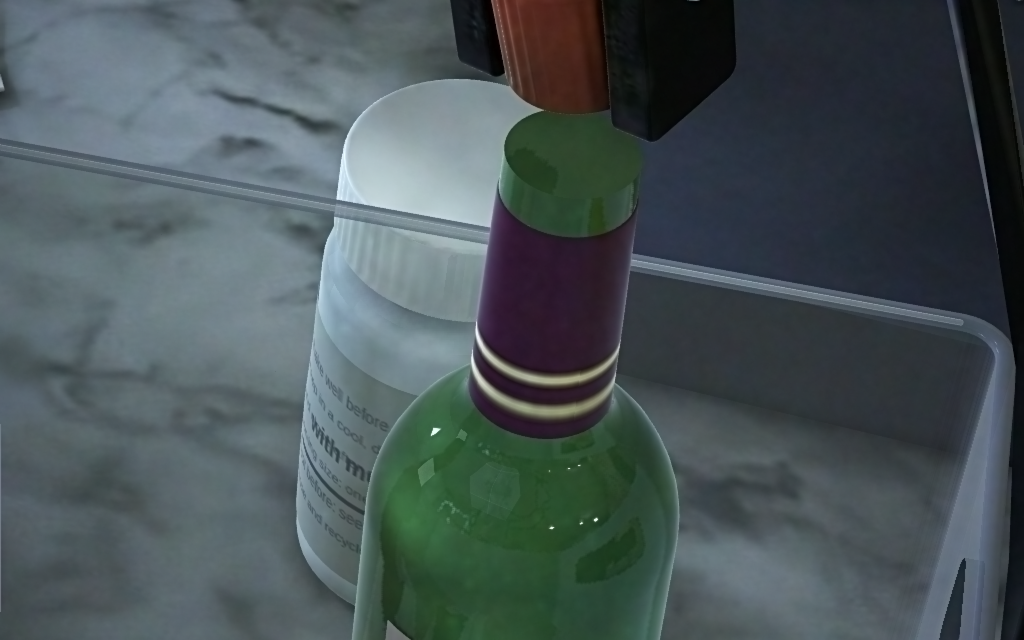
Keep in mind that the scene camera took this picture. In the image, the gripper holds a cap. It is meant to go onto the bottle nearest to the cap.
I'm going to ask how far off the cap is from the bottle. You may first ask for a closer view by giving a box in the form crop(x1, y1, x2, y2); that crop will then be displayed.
crop(390, 0, 770, 380)
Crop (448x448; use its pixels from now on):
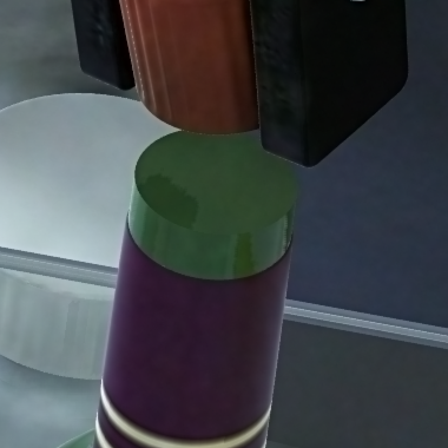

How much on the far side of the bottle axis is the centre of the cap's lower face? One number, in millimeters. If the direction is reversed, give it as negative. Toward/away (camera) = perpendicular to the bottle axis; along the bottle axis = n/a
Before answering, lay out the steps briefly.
Leading end at (232, 70), bottle at (216, 179)
Gap along the axis ≈ 19.5 mm
Pushed straight on, it lands at (215, 190)
Its miss has a component of 10.8 px nearer to the camera
Scale that way ≈ 5.2 px/mm
Offset = 10.8 / 5.2 = 2.1 mm
Final answer: -2.1

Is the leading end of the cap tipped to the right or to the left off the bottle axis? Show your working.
Leading end at (232, 70)
10 mm back along its center line: (222, 8)
If it were straight, that would be at (241, 5)
The difference has a component of 19.3 px to the left
At about 8.32 px/mm, that's 19.3 / 8.32 = 2.3 mm
Its top leans asin(2.3 / 10) = 13° that way, so its leading end points to the right
Final answer: Right

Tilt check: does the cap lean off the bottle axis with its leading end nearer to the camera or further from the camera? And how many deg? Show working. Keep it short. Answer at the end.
Leading end at (232, 70)
10 mm back along its center line: (222, 8)
If it were straight, that would be at (241, 5)
The difference has a component of 3.0 px nearer to the camera
At about 5.16 px/mm, that's 3.0 / 5.16 = 0.6 mm
Its top leans asin(0.6 / 10) = 3° that way, so its leading end points further from the camera
Final answer: 3 degrees further

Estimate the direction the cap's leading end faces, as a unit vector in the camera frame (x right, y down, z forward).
[0.14, 0.70, 0.70]
